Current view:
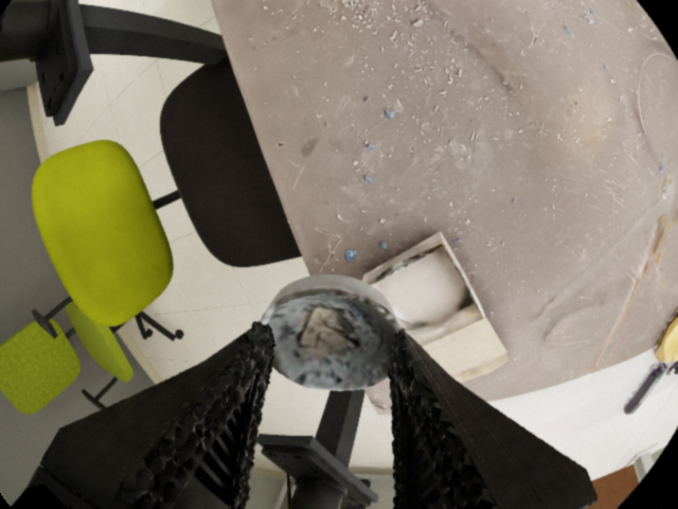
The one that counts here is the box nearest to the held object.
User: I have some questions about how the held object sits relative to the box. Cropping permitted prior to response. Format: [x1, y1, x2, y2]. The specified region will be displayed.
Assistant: [180, 90, 580, 490]
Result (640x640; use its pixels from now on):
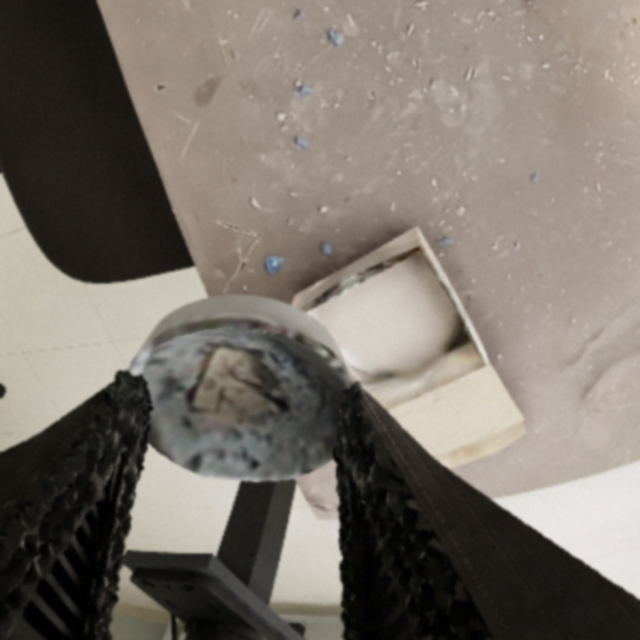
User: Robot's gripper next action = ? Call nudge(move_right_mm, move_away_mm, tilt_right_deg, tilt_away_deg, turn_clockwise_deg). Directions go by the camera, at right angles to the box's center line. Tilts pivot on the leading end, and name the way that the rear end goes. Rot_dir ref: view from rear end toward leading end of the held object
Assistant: nudge(39.9, 16.2, -11, 0, 0)
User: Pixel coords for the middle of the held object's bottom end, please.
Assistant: (242, 379)
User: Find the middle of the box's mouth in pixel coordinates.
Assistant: (391, 346)
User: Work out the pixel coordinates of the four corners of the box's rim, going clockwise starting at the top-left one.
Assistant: (288, 321), (421, 249), (487, 366), (364, 419)
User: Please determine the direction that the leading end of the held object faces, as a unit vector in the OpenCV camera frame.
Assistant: [0.04, -0.44, 0.90]
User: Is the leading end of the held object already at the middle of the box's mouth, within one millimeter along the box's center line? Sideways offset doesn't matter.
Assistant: No
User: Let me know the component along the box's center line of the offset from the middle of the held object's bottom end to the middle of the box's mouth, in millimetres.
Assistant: 45.2 mm
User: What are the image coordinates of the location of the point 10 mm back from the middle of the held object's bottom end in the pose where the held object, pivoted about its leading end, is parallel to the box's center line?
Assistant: (231, 407)
